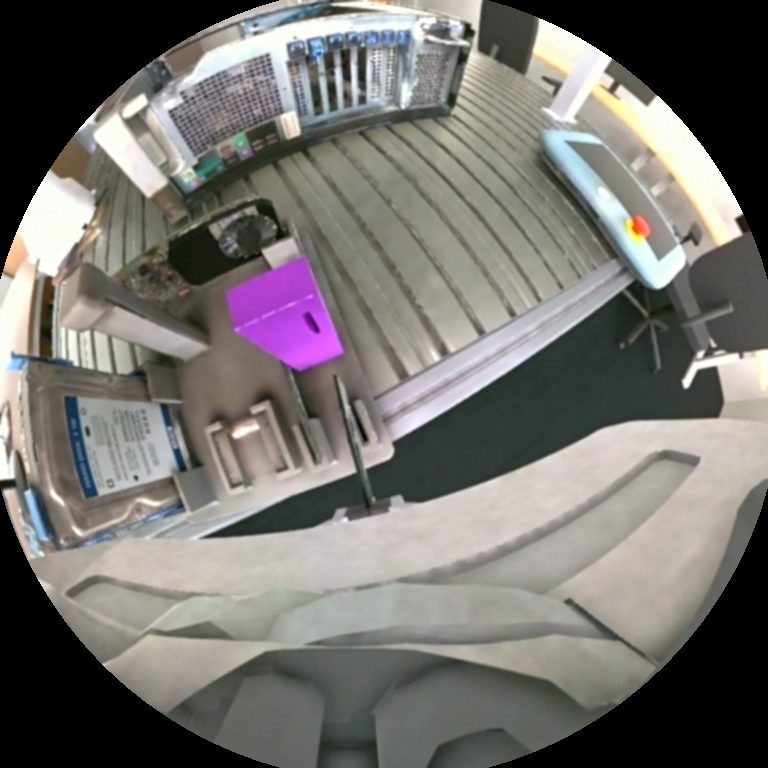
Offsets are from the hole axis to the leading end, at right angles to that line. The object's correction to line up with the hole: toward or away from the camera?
Toward
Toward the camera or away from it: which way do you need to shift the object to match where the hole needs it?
Toward
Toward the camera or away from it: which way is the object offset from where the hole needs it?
Away
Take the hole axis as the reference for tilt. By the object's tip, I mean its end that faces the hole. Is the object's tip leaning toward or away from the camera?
It's leaning away from the camera.
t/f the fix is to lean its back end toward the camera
false
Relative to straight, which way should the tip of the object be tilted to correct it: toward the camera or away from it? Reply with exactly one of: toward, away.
toward
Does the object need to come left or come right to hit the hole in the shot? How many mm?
Left, 2.8 mm
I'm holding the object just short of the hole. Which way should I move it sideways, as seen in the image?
Left.
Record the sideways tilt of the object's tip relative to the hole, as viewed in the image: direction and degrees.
Right, 8°
